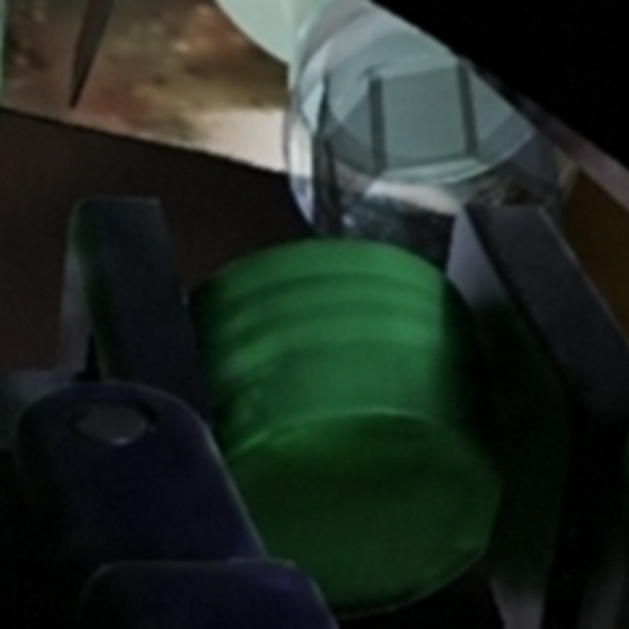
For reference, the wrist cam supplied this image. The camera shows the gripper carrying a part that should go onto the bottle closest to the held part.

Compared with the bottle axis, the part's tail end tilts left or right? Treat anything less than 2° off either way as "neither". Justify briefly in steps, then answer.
Leading end at (311, 349)
10 mm back along its center line: (328, 446)
If it were straight, that would be at (313, 431)
The difference has a component of 13.8 px right
At about 13.45 px/mm, that's 13.8 / 13.45 = 1.0 mm
Its tail end leans asin(1.0 / 10) = 6° that way, so its leading end points left
Answer: right
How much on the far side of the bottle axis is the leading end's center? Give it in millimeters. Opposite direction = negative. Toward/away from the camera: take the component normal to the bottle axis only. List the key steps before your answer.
Leading end at (311, 349), bottle at (443, 251)
Gap along the axis ≈ 10.2 mm
Pushed straight on, it lands at (309, 272)
Its miss has a component of 12.2 px farther from the camera
Scale that way ≈ 9.9 px/mm
Offset = 12.2 / 9.9 = 1.2 mm
Answer: 1.2
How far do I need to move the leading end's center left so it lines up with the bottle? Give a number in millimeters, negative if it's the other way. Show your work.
Leading end at (311, 349), bottle at (443, 251)
Gap along the axis ≈ 10.2 mm
Pushed straight on, it lands at (309, 272)
Its miss has a component of 134.5 px left
Scale that way ≈ 12.42 px/mm
Offset = 134.5 / 12.42 = 10.8 mm
Answer: -10.8
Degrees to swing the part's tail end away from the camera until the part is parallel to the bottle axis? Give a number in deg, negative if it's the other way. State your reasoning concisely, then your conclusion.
If it were straight, the part would be seen about 38° from end-on
It's seen about 48° from end-on
Its tail end leans 48 - 38 = 10° farther from the camera, so its leading end points closer to the camera
Answer: -10
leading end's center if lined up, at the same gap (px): (451, 328)
